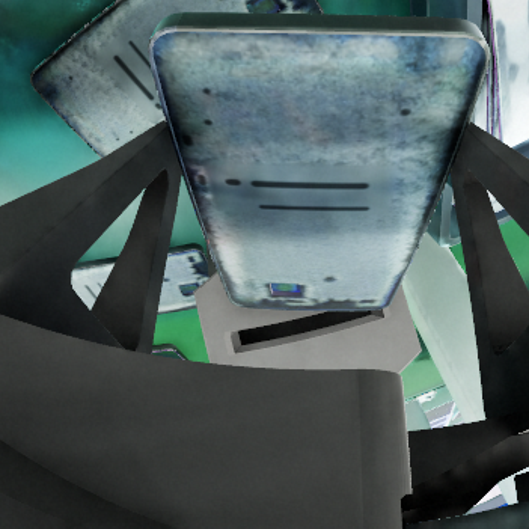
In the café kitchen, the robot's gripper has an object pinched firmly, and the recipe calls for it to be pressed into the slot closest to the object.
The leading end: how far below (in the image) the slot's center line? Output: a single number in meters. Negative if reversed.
-0.0136
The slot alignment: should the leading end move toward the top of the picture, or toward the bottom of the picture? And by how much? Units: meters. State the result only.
0.0136 m down
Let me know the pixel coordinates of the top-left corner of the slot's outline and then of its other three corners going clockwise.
[229, 332], [378, 296], [384, 317], [234, 353]
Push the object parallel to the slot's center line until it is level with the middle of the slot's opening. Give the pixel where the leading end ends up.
[308, 303]
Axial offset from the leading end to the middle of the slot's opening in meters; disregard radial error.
Unclear from nearly end-on: about 0.0030 to 0.0280 m. A side view would help.
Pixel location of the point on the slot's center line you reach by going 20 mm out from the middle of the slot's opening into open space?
[310, 330]
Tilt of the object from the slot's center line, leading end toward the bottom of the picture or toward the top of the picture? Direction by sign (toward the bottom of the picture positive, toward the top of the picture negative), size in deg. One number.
22
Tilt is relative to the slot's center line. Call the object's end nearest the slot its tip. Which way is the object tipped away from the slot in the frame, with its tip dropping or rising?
dropping
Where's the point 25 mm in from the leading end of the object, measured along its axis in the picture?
[310, 286]
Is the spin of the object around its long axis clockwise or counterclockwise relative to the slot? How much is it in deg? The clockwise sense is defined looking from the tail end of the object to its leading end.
16 degrees clockwise
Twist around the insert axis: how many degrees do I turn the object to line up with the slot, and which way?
16°, counterclockwise
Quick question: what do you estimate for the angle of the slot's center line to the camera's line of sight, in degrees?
6
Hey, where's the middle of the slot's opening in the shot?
[307, 327]
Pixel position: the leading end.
[310, 304]
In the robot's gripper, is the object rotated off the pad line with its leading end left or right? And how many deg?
1 degree left
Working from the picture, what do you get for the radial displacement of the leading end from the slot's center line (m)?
0.0136
